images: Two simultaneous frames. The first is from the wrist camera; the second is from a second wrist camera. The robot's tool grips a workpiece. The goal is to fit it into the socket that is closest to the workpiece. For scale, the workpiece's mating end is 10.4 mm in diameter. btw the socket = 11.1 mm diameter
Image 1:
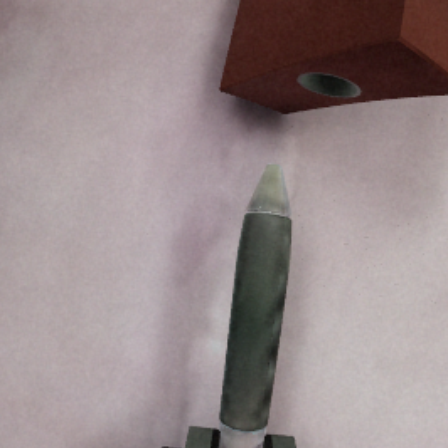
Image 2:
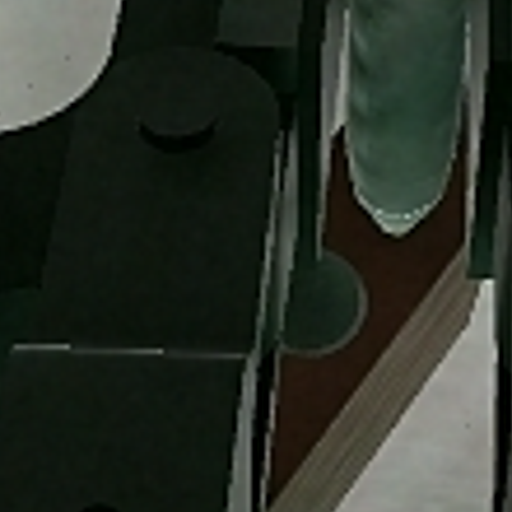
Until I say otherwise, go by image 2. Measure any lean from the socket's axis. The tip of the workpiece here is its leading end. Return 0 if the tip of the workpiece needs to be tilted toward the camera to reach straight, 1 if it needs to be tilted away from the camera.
0
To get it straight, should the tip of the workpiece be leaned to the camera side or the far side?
Lean it 2° to the camera side.
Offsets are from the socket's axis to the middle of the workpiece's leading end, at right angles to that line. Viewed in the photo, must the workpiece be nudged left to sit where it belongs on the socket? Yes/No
Yes
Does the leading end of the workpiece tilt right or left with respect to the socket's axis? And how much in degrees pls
right, 5 degrees
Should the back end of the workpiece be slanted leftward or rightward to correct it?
It should be slanted rightward.
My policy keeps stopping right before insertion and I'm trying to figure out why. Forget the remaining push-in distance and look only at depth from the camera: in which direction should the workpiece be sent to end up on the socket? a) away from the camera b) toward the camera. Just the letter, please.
b
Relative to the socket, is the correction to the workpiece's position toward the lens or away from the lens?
Toward the lens
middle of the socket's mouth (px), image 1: (329, 85)
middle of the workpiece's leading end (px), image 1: (274, 164)
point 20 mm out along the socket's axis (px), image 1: (310, 177)
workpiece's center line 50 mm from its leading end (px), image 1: (245, 409)
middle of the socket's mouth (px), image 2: (307, 300)
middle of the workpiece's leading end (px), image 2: (396, 222)
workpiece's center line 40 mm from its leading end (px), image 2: (408, 12)
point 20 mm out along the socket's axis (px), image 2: (323, 214)
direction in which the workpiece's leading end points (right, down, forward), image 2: [-0.08, 0.56, 0.83]
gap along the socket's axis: 19.1 mm
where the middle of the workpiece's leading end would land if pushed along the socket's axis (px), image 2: (376, 303)
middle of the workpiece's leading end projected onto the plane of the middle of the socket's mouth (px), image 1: (292, 77)
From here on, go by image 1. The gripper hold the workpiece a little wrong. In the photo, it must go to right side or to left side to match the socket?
Right side
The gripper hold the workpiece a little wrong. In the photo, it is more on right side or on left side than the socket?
Left side
